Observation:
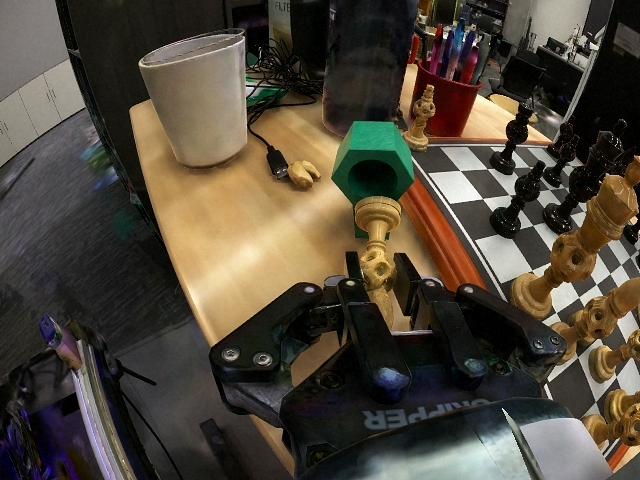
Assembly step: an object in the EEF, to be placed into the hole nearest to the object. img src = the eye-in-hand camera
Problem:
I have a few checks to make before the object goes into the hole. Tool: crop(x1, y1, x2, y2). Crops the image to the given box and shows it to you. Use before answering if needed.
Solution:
crop(290, 80, 540, 330)
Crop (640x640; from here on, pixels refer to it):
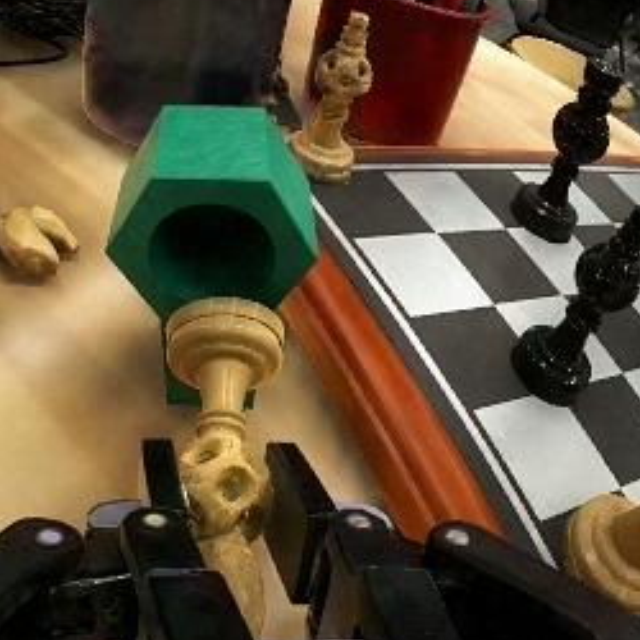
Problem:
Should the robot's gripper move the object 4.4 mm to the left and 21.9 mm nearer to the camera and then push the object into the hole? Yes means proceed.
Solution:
No. Swing the object's rear end 11° nearer to the camera, pivoting on its leading end. Then make that move, and slide it straight in.
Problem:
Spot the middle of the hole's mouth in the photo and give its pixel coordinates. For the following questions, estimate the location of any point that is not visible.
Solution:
(211, 257)
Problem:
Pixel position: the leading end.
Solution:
(224, 332)
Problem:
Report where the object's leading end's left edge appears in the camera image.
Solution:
(165, 330)
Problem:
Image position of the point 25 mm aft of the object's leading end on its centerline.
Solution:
(222, 418)
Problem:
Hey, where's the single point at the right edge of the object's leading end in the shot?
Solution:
(283, 335)
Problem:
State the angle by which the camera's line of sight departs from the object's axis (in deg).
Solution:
56
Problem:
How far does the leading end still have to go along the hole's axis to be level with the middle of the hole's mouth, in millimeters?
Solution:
3.7 mm
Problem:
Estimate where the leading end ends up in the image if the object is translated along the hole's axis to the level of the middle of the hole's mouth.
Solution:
(225, 323)
